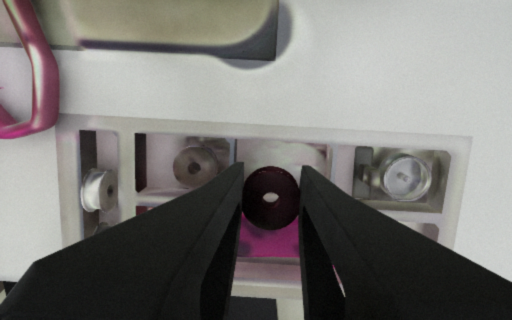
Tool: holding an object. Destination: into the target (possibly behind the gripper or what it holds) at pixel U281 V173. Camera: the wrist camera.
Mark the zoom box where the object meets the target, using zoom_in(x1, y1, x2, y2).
zoom_in(130, 50, 380, 300)
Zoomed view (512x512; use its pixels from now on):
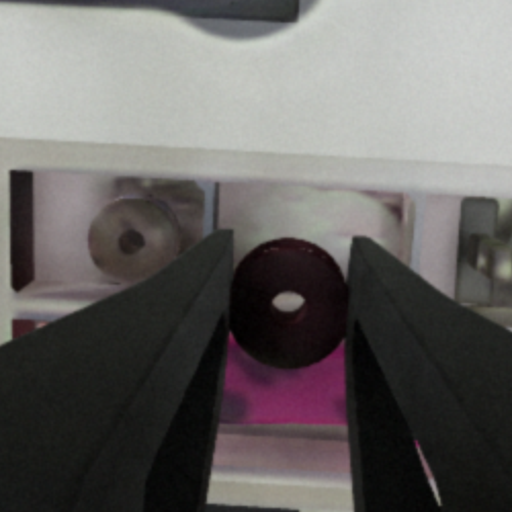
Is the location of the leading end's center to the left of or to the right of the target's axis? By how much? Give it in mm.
Left, 5.6 mm
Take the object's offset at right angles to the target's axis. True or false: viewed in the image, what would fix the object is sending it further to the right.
True
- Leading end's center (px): (287, 295)
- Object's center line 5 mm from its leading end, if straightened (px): (288, 303)
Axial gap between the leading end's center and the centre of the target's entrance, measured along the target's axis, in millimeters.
Hard to tell from nearly end-on: probably 23 to 39 mm. A look from the side would help.
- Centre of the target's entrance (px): (311, 252)
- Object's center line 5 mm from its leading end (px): (288, 303)
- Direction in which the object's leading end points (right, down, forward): [0.03, -0.18, 0.98]
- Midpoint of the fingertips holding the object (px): (290, 264)
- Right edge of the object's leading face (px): (346, 295)
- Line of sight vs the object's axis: 16°
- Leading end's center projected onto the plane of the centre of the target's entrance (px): (285, 254)
